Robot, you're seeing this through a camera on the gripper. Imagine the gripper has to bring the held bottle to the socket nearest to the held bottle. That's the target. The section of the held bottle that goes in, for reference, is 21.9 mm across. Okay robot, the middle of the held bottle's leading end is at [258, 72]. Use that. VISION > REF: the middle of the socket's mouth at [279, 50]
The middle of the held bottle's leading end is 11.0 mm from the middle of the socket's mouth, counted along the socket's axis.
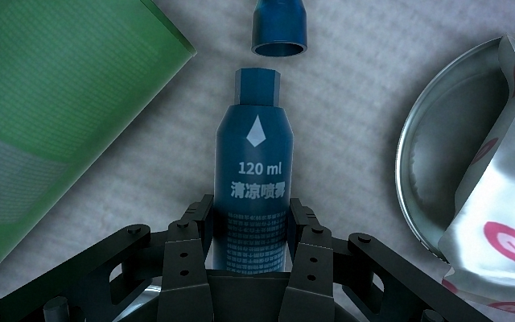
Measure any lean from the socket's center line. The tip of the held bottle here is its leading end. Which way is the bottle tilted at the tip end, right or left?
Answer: Right

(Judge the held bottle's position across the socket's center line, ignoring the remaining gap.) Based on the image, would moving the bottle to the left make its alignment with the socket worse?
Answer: Yes

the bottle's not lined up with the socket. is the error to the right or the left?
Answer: to the left

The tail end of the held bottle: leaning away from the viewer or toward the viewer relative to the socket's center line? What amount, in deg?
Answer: 0°

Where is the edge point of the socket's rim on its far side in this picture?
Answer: [278, 56]

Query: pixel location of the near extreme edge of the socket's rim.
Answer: [280, 42]

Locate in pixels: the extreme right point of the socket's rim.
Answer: [303, 50]

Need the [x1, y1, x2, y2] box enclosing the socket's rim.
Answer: [255, 43, 303, 56]

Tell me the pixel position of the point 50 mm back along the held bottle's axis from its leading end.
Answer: [253, 166]

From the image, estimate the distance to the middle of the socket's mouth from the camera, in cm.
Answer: 14.6 cm

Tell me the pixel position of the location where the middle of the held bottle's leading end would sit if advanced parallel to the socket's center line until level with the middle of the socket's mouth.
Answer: [257, 50]
